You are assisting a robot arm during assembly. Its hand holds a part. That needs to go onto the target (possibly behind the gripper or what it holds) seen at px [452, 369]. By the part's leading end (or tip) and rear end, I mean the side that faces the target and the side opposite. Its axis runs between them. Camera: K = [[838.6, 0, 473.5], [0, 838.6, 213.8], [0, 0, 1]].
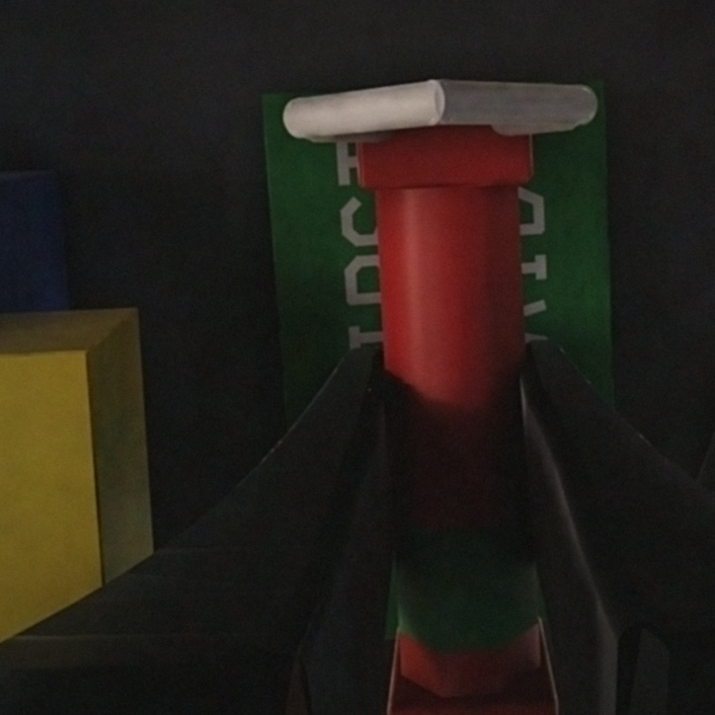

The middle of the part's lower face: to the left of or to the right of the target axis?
left
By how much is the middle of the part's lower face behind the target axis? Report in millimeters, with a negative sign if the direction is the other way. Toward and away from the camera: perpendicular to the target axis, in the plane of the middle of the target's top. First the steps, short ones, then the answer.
Leading end at (458, 402), target at (452, 369)
Gap along the axis ≈ 18.9 mm
Pushed straight on, it lands at (445, 366)
Its miss has a component of 5.4 px toward the viewer
Scale that way ≈ 5.51 px/mm
Offset = 5.4 / 5.51 = 1.0 mm
Answer: -1.0
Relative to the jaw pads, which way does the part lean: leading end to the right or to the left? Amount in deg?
0°
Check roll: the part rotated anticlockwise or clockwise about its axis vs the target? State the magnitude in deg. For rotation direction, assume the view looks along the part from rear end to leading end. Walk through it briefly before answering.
Across its leading end, its midline runs from (386, 406) to (530, 398)
Matched to the target, that would run from (386, 406) to (530, 397)
So it's rolled about 0°
Answer: 0°
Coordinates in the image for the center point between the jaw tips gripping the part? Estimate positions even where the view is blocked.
(458, 401)
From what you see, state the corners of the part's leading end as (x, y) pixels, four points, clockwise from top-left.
(370, 109), (516, 102), (543, 684), (401, 694)
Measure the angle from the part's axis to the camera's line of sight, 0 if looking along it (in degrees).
15°
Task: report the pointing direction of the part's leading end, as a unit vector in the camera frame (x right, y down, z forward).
[-0.03, -0.04, 1.00]
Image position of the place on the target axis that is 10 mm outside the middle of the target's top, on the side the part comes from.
(458, 387)
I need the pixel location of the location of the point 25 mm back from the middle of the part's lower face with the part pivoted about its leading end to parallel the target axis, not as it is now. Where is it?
(481, 470)
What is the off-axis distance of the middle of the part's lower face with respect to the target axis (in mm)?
1.3 mm
